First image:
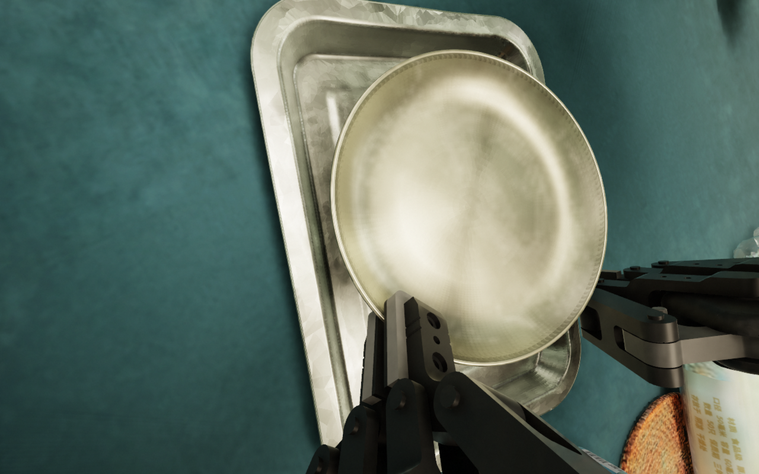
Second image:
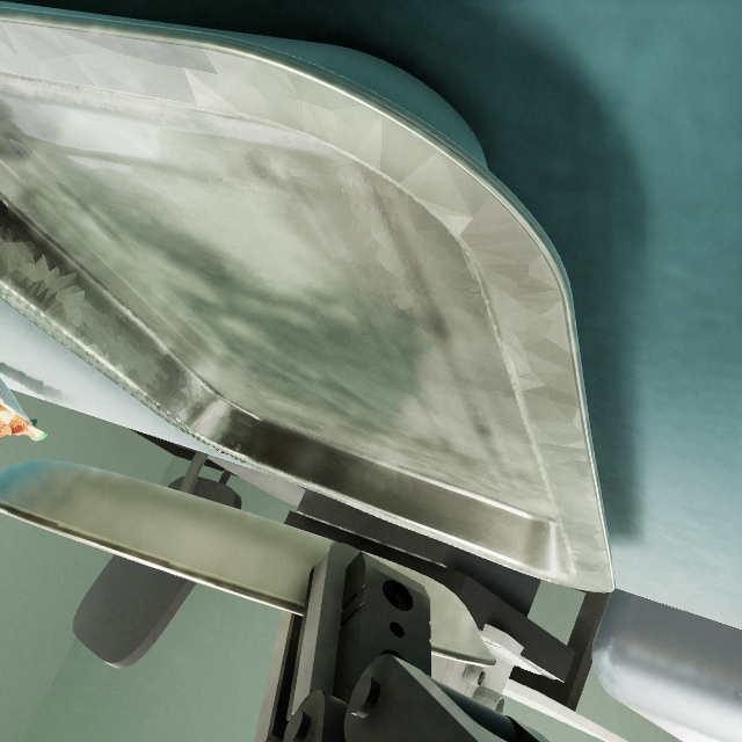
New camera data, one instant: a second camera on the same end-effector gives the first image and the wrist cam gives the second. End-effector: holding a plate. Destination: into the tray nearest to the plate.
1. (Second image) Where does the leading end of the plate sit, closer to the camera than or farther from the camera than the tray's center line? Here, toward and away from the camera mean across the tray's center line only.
Farther

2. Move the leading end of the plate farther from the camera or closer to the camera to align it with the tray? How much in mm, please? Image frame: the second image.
Closer, 6.5 mm

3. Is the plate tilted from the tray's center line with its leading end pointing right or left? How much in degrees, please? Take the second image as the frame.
Left, 8°

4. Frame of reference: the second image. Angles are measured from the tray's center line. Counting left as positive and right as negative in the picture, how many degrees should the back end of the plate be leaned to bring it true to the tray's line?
8°

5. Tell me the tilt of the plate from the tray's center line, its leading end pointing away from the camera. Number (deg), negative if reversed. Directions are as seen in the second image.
-2

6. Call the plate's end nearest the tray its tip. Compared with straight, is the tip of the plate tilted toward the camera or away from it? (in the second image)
The tip is tilted 2° toward the camera.

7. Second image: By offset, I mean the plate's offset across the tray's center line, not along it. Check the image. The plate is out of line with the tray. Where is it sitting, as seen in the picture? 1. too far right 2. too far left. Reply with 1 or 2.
1

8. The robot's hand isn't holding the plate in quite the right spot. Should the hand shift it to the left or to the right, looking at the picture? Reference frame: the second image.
It should shift it to the left.

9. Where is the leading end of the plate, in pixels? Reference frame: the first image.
[469, 207]

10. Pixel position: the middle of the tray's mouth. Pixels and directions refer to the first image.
[451, 233]

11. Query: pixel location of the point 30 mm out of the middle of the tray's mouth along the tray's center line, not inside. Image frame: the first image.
[488, 231]

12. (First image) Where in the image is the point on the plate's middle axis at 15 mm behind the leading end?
[488, 201]

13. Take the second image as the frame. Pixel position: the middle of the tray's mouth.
[256, 385]

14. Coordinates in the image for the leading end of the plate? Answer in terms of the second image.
[252, 519]

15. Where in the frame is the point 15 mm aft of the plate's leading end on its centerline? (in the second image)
[232, 576]

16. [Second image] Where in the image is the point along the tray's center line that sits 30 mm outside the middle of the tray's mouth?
[202, 489]

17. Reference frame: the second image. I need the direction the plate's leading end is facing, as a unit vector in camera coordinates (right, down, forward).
[0.29, -0.93, 0.24]

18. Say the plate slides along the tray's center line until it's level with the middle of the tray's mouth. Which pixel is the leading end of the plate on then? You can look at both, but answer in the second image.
[303, 415]

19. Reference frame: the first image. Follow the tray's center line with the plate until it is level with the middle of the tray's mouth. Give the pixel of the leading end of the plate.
[433, 213]
